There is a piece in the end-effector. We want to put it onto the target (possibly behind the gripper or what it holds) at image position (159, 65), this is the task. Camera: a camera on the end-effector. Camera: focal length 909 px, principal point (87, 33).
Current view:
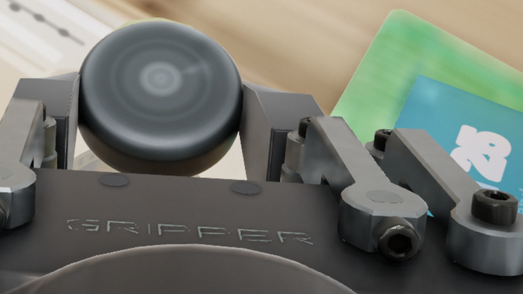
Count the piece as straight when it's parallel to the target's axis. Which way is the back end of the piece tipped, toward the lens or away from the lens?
Toward the lens
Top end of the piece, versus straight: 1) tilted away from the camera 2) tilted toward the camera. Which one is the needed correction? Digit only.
1
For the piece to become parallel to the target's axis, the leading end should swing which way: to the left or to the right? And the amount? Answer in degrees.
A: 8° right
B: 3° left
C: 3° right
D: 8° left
B
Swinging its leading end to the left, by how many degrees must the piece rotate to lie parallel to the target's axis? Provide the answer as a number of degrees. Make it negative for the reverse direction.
3
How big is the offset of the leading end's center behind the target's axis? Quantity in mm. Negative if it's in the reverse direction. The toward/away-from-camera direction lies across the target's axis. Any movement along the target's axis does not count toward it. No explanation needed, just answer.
-22
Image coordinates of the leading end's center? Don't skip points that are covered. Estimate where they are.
(157, 110)
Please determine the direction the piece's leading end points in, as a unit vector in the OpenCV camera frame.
[0.00, 0.63, 0.78]
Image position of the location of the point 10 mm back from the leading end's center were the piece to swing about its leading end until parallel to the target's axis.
(162, 85)
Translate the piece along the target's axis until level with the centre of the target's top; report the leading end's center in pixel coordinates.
(153, 130)
